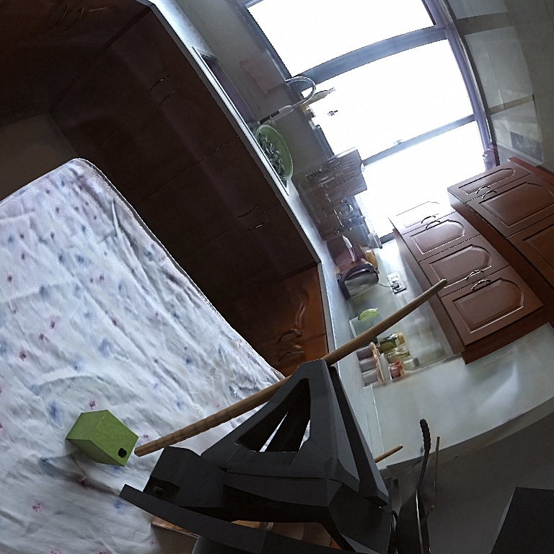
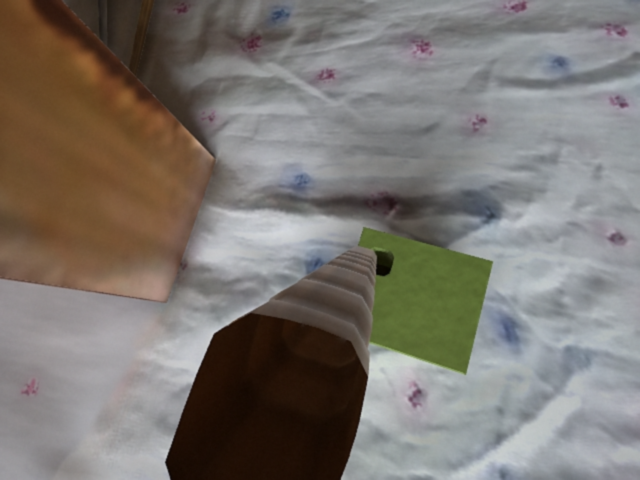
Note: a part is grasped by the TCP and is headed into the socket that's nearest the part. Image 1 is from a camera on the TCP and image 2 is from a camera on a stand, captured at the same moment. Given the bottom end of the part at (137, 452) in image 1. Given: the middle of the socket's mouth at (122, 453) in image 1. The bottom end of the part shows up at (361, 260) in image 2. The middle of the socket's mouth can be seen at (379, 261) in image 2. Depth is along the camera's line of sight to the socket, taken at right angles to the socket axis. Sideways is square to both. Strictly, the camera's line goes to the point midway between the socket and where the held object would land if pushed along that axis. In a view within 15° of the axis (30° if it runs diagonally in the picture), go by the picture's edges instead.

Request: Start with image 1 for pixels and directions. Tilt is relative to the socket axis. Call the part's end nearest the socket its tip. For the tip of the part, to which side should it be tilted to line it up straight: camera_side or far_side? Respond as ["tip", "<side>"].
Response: ["tip", "far_side"]
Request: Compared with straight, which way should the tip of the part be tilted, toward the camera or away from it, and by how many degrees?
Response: Away from the camera, 3°
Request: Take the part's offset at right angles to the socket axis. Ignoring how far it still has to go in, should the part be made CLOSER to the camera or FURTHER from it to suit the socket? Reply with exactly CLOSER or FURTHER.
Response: CLOSER
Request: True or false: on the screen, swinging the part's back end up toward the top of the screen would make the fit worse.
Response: True
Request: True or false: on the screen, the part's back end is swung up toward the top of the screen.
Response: True
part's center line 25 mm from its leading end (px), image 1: (157, 444)
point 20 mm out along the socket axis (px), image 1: (136, 454)
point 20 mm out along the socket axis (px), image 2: (377, 246)
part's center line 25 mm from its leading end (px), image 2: (355, 270)
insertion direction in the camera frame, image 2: [0.16, 0.23, 0.96]
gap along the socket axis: 15 mm
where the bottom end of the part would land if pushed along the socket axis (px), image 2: (364, 270)
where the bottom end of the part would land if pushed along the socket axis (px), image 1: (127, 452)
